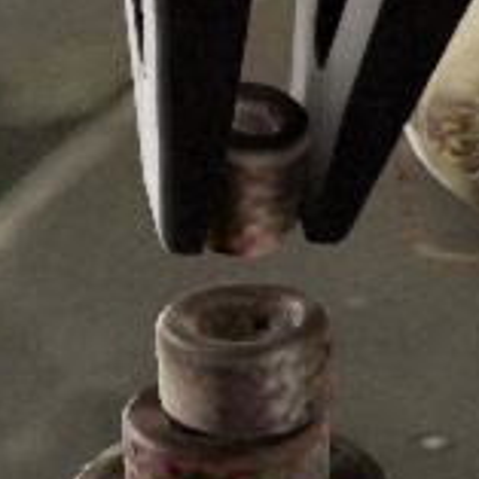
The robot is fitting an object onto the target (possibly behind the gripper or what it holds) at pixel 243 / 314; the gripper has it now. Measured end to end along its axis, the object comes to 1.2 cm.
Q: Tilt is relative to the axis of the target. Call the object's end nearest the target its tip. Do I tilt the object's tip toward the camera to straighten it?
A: Yes.
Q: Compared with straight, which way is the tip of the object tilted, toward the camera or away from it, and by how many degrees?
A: Away from the camera, 14°
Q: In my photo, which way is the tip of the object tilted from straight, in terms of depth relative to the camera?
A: Away from the camera
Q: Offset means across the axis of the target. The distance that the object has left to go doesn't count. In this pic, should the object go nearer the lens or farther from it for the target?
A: Nearer
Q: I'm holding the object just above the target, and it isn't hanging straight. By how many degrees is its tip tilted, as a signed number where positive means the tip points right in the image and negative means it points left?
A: -10°
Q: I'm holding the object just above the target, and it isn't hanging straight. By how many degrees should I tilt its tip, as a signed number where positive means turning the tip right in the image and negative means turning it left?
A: 10°
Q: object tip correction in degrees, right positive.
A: 10
